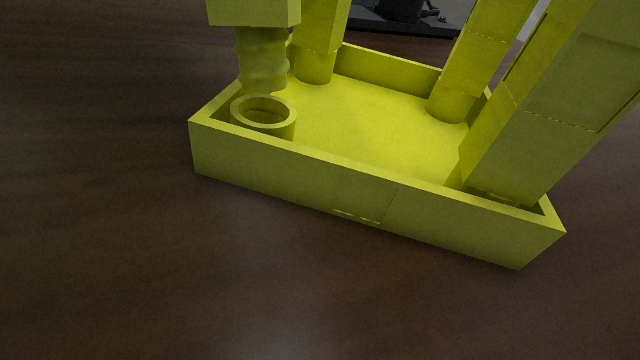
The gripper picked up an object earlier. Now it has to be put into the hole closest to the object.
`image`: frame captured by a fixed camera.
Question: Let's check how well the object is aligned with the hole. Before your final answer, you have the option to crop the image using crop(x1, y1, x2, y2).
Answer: crop(140, 0, 350, 210)
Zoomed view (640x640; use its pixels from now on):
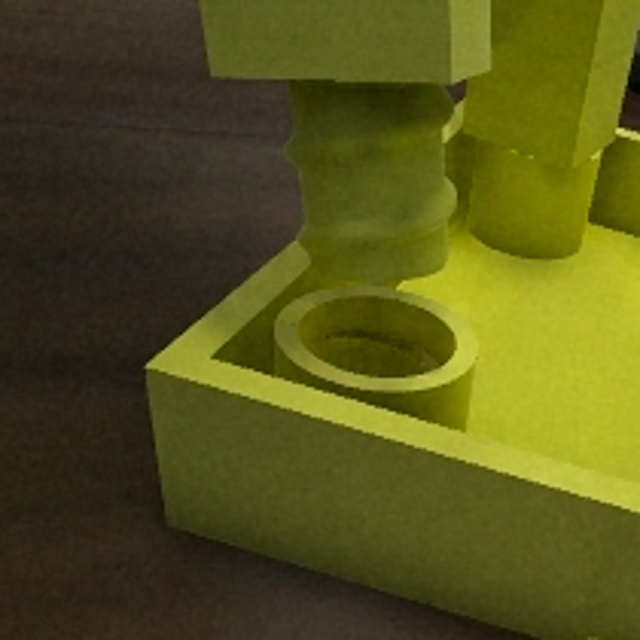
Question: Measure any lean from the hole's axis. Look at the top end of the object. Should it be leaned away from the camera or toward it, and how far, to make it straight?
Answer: Toward the camera, 12.2 degrees
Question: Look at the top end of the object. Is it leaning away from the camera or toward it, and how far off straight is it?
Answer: Away from the camera, 12.2 degrees
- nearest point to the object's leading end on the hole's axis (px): (383, 263)
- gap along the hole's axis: 0.012 m
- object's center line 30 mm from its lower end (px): (361, 32)
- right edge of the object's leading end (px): (449, 263)
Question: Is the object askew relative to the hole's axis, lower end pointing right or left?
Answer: right
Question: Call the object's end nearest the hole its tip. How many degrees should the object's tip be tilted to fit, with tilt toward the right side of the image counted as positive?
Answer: -8.0°
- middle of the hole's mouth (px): (378, 334)
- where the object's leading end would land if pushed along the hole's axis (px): (375, 336)
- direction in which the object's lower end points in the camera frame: [-0.02, 0.85, 0.52]
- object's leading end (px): (379, 264)
